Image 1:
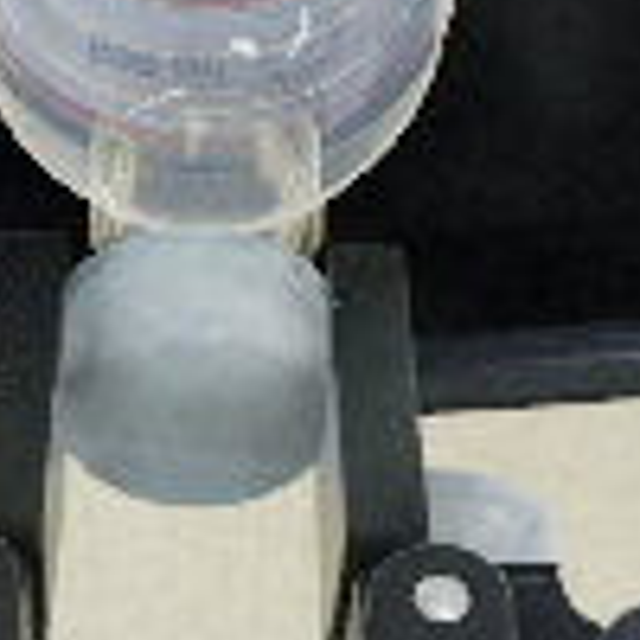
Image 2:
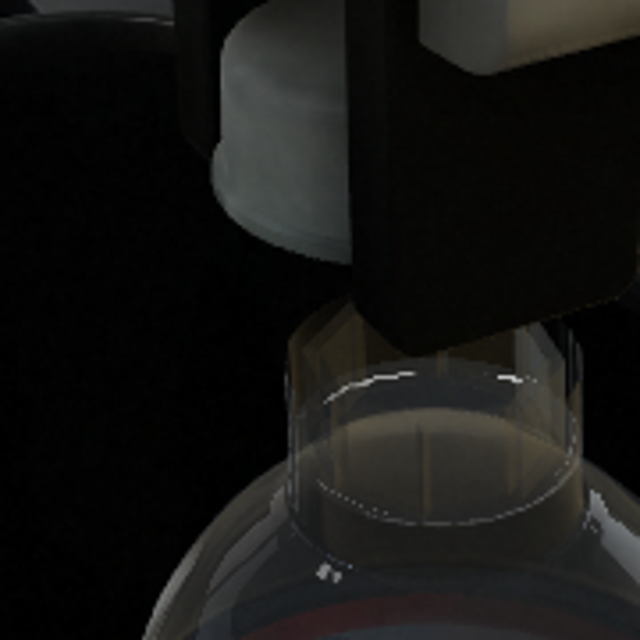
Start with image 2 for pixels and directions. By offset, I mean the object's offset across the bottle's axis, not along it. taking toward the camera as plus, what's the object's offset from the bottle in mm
+2.7 mm
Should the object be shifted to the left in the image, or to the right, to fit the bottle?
It should be shifted to the right.
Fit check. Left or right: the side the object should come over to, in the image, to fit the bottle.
Right
